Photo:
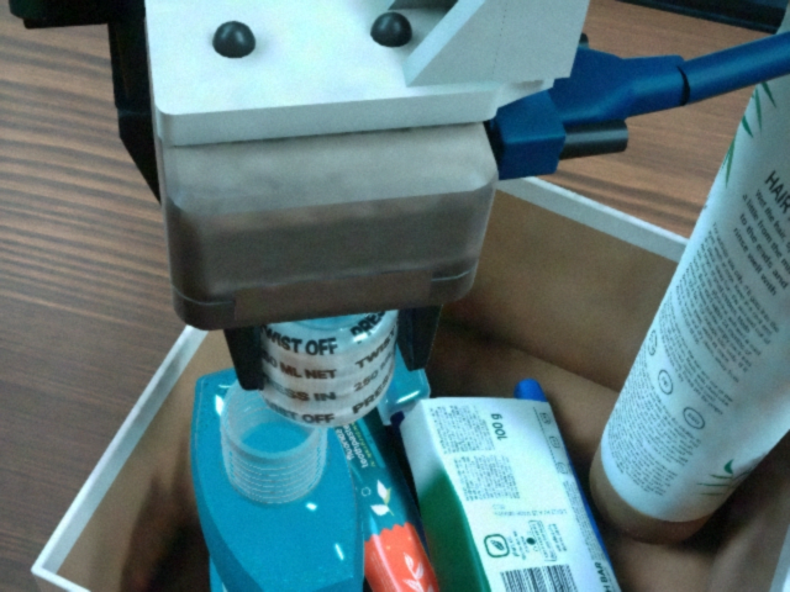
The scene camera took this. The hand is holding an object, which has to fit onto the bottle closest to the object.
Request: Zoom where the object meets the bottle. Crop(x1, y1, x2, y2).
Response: crop(160, 180, 480, 500)
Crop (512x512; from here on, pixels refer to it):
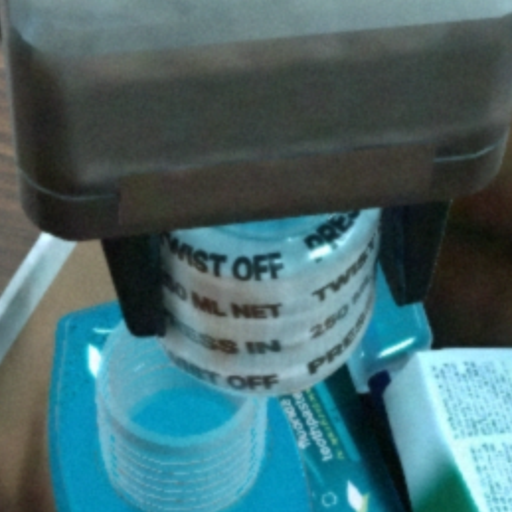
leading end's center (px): x=258, y=304
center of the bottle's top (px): x=181, y=370
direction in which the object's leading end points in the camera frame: [-0.08, 0.53, 0.84]
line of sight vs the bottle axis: 27°
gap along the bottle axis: 3 mm
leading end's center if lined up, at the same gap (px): x=181, y=360
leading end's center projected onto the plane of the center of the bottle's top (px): x=258, y=314

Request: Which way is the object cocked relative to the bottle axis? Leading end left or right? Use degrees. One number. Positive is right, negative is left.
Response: 0

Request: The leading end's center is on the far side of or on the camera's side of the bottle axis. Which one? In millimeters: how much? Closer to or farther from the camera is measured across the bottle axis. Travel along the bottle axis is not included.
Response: far side, 9 mm

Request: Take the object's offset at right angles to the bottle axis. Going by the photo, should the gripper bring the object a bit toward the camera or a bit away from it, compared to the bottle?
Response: A bit toward the camera, 9 mm.

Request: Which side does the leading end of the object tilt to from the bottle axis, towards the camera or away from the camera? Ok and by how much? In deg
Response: 0°

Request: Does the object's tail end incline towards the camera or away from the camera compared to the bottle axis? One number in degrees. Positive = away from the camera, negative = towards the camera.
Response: 0
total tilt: 0°
